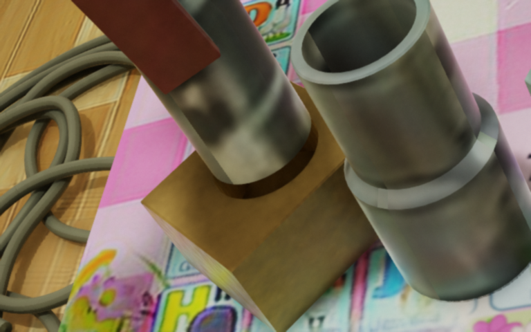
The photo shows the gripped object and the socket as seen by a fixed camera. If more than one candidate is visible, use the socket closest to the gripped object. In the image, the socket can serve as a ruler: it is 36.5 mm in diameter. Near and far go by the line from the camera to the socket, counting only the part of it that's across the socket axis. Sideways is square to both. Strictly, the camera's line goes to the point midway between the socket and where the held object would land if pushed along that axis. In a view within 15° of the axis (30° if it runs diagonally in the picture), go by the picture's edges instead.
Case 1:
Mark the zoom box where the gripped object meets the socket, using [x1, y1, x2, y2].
[140, 30, 380, 270]
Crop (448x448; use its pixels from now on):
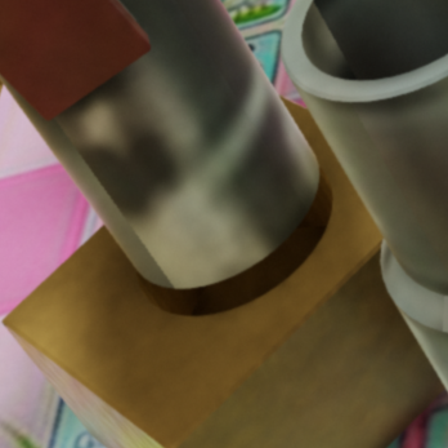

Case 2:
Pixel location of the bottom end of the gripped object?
(223, 208)

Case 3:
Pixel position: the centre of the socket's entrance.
(232, 231)

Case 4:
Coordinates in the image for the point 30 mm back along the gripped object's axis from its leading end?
(138, 80)

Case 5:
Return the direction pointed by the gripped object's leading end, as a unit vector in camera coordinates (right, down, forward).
[0.45, 0.67, 0.59]

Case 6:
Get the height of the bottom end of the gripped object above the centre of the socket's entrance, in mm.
2.6 mm

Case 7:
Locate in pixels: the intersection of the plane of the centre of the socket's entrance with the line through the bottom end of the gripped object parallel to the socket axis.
(230, 219)

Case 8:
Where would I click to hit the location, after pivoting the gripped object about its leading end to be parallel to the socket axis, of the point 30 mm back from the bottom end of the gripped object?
(141, 82)

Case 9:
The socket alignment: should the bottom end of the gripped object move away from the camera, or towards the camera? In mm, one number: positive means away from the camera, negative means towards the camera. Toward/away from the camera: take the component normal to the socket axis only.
-3.3

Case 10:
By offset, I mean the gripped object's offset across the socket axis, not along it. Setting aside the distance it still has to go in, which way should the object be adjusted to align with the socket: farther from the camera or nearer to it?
Nearer

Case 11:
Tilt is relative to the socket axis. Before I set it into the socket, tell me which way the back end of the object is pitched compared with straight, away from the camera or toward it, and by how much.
Away from the camera by 2.0°

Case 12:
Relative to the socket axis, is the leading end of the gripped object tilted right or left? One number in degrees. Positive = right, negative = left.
0.4
